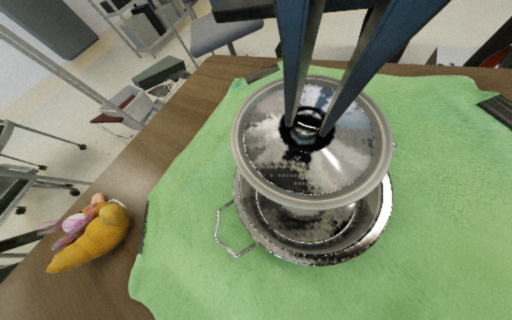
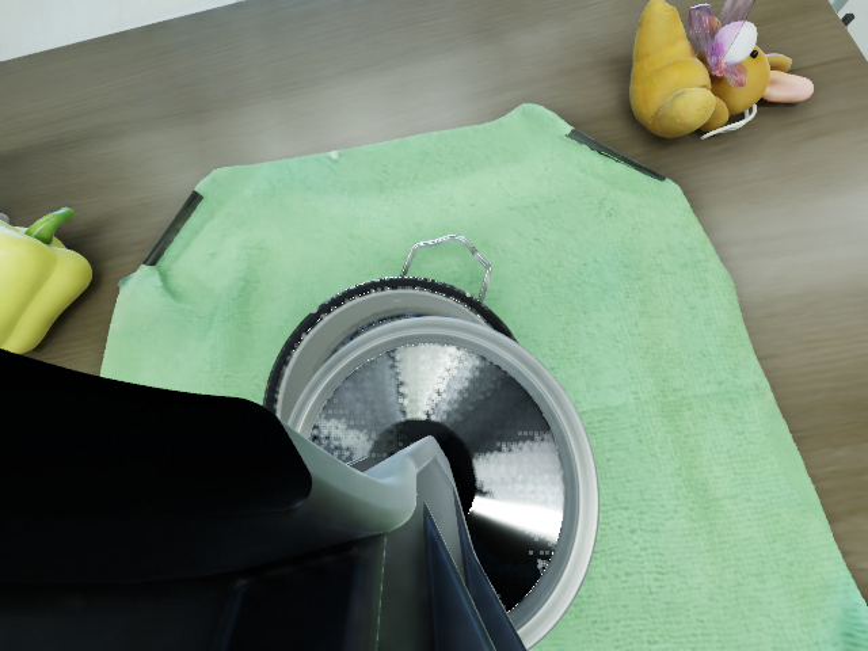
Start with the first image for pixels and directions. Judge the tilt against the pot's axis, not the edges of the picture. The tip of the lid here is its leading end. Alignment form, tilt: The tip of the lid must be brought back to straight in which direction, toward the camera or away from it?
The tip must be brought back 4° toward the camera.

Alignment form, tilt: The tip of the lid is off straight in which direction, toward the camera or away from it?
The tip is off straight by 4° away from the camera.

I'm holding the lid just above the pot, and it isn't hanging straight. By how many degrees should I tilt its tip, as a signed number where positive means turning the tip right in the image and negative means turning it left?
9°

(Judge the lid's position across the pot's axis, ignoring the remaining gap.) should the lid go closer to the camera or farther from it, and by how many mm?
closer to the camera, 25.2 mm

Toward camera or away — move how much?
25.2 mm toward the camera.

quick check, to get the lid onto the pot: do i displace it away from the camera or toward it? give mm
toward the camera, 25.2 mm

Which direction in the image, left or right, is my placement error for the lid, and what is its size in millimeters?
Right, 1.6 mm

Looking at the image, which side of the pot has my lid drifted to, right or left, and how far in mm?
Right, 1.6 mm
